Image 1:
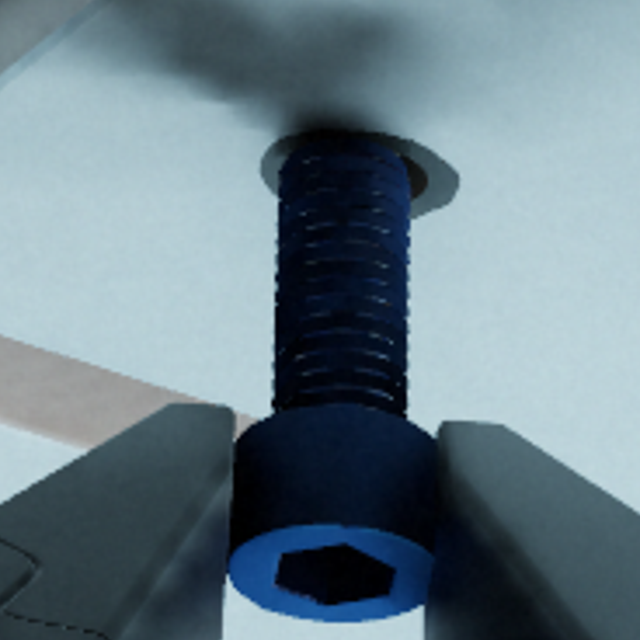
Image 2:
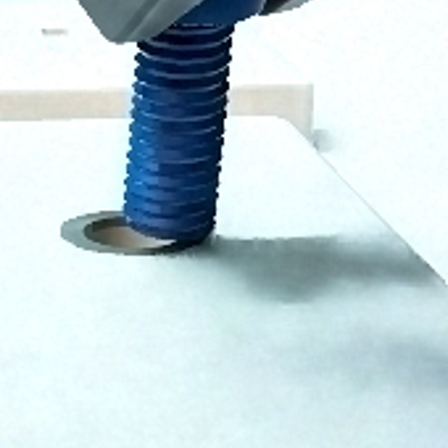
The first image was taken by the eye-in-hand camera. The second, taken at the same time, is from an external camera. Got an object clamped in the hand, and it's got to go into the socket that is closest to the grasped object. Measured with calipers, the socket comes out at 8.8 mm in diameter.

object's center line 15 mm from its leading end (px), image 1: (339, 382)
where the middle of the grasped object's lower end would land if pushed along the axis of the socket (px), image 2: (168, 241)
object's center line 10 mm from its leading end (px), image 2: (176, 114)
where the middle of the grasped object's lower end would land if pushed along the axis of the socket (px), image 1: (347, 148)

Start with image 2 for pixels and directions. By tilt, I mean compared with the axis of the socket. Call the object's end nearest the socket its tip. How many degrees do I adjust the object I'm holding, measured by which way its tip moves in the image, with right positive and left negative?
2°

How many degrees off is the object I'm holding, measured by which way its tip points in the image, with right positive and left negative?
-2°
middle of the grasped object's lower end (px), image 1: (345, 174)
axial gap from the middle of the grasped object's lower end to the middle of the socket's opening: 1.8 mm

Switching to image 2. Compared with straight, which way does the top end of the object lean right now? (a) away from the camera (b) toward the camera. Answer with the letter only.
b

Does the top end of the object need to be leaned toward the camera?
No
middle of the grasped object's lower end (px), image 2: (168, 221)

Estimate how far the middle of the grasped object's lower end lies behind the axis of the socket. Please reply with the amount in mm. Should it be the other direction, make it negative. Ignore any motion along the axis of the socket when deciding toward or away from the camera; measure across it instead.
-2.3
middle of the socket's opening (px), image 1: (358, 176)
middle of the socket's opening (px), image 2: (132, 232)
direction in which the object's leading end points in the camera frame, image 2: [-0.07, 0.96, 0.27]
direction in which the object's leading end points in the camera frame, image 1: [0.06, -0.84, 0.53]
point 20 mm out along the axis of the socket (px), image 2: (138, 10)
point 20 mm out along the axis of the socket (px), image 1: (332, 467)
